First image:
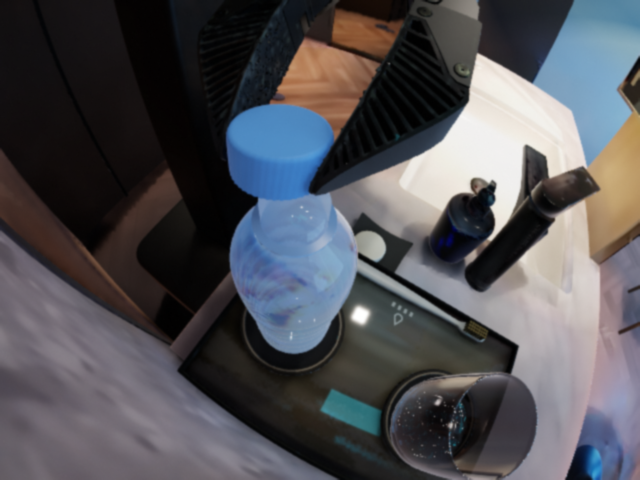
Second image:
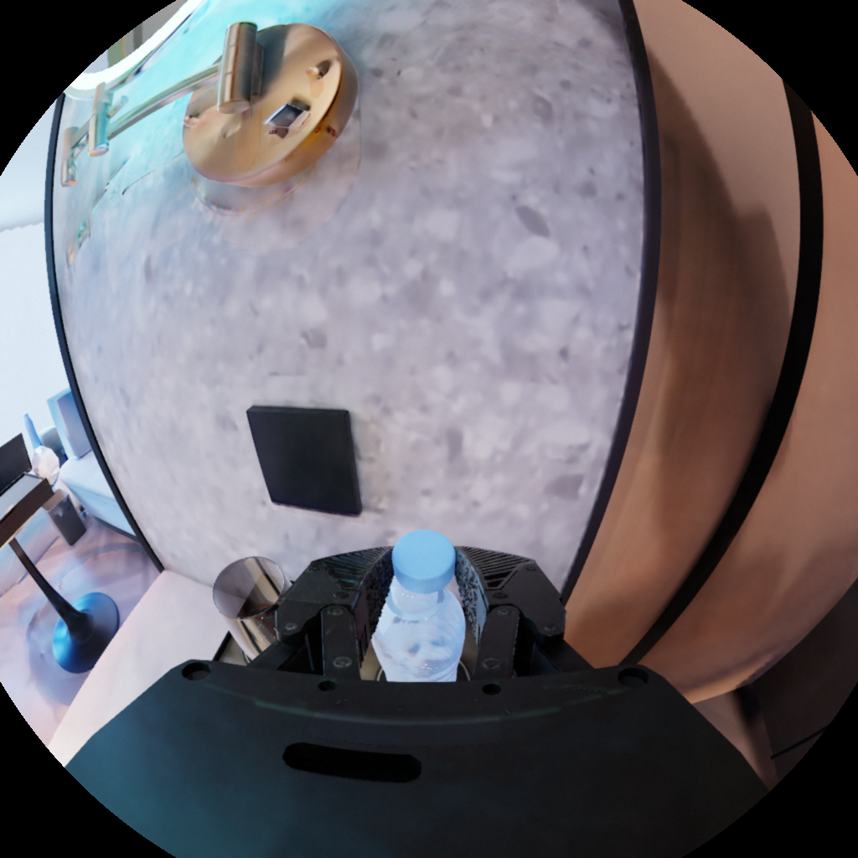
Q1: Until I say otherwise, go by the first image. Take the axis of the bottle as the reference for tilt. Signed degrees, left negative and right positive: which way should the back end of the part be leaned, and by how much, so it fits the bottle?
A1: -3°

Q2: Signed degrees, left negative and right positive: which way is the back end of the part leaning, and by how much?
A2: +3°

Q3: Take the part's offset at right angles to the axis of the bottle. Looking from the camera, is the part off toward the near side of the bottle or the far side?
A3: Far side

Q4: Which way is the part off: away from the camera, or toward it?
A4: away

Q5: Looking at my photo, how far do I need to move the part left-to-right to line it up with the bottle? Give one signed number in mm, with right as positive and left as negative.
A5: +5.1 mm

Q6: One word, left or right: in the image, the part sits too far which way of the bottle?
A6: left

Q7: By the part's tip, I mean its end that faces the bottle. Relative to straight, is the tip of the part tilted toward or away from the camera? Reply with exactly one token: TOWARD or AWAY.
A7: TOWARD

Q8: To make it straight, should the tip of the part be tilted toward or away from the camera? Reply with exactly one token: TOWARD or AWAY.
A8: AWAY

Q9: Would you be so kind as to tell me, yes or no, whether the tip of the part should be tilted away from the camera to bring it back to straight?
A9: Yes
